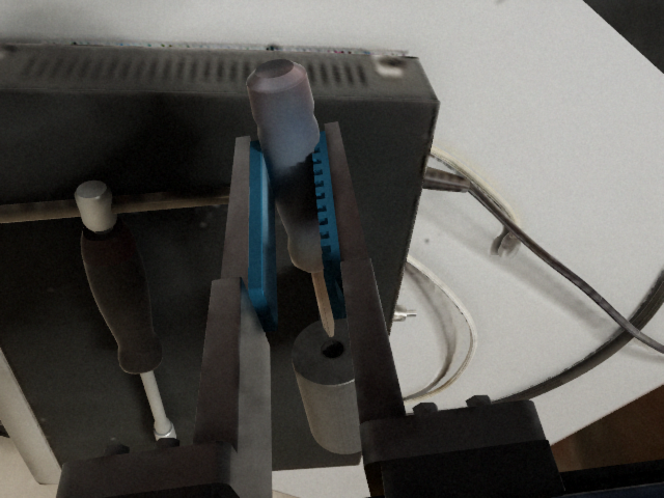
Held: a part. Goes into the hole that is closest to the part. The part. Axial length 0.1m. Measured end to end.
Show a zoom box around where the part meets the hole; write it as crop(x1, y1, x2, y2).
crop(280, 270, 390, 380)
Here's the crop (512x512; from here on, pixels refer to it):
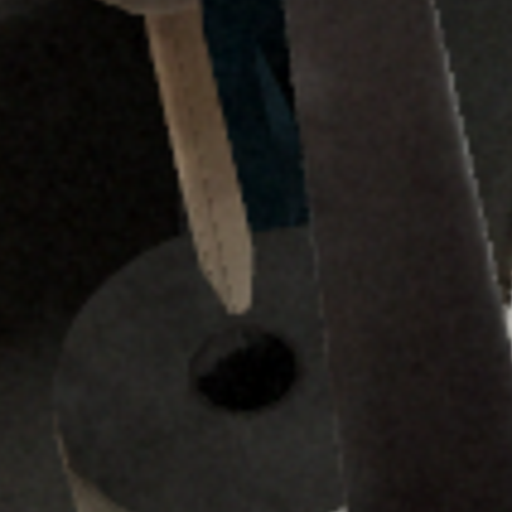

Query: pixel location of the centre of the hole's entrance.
(246, 370)

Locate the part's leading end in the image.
(237, 306)

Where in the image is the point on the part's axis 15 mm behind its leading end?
(209, 177)

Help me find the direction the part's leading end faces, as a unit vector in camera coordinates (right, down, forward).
[0.13, 0.71, 0.69]

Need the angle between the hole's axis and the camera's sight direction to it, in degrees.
38

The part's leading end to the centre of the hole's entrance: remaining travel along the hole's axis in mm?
4.7 mm

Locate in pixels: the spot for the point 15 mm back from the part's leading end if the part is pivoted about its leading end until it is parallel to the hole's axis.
(212, 173)

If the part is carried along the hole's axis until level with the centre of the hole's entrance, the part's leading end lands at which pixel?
(245, 345)

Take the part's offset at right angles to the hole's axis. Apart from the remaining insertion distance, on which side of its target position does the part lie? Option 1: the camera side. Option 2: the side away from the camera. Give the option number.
2

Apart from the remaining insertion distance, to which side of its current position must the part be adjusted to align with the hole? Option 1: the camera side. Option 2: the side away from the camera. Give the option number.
1

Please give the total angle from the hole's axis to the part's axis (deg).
2

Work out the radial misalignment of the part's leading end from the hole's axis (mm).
2.3
